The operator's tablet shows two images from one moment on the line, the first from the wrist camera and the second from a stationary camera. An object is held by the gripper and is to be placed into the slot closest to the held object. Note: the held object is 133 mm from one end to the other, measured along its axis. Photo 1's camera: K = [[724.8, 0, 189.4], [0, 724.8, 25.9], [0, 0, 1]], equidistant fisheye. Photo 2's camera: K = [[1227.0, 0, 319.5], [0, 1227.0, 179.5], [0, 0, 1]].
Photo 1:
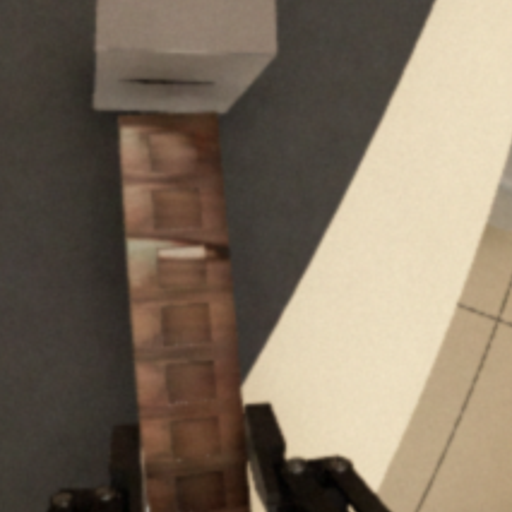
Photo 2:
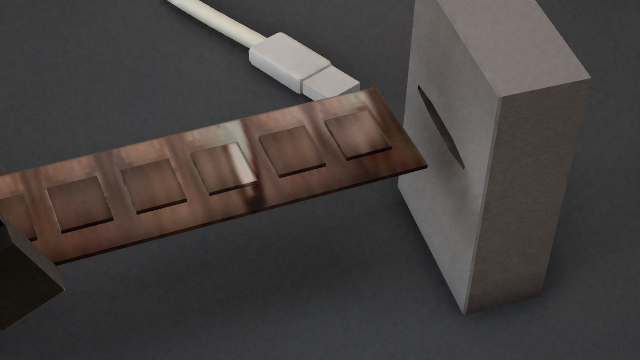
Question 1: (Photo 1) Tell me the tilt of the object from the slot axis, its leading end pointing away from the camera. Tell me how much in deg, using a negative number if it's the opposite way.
1

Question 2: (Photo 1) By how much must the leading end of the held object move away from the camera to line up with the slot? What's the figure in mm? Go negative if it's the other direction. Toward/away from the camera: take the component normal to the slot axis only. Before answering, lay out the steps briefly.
Photo 1: leading end at [167, 113], slot at [167, 82]
Photo 2: leading end at [401, 125], slot at [440, 126]
Let g be the gap along the axis, d the offset away from photo 1's camera, and s the offset to the right in photo 1
s ≈ 0.1 mm
In photo 1 it looks 8.9 mm out along the axis: 0.97 g + 0.25 d = 8.9
In photo 2 it looks -1.9 mm across the axis (down is positive): 0.77 d + 0.64 s = -1.9
Solving: g = 9.8 mm, d = -2.6 mm
Answer: 2.6

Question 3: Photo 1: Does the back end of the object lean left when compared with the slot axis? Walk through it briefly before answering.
Leading end at [167, 113]
50 mm back along its center line: [181, 293]
If it were straight, that would be at [166, 293]
The difference has a component of 14.6 px right
At about 3.73 px/mm, that's 14.6 / 3.73 = 3.9 mm
Its back end leans asin(3.9 / 50) = 4° that way, so its leading end points left
Answer: No

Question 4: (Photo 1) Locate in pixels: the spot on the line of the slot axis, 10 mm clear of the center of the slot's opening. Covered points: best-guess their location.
[167, 116]

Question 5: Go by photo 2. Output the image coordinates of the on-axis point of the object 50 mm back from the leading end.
[191, 178]

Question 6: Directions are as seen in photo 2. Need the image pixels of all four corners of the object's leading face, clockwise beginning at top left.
[376, 85], [428, 164], [427, 168], [375, 90]

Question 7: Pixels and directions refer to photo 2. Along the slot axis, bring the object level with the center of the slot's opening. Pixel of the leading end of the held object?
[441, 117]

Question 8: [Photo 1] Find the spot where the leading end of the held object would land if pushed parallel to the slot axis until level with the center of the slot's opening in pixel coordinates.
[168, 79]

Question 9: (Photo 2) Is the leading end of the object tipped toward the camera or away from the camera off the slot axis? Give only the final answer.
Away
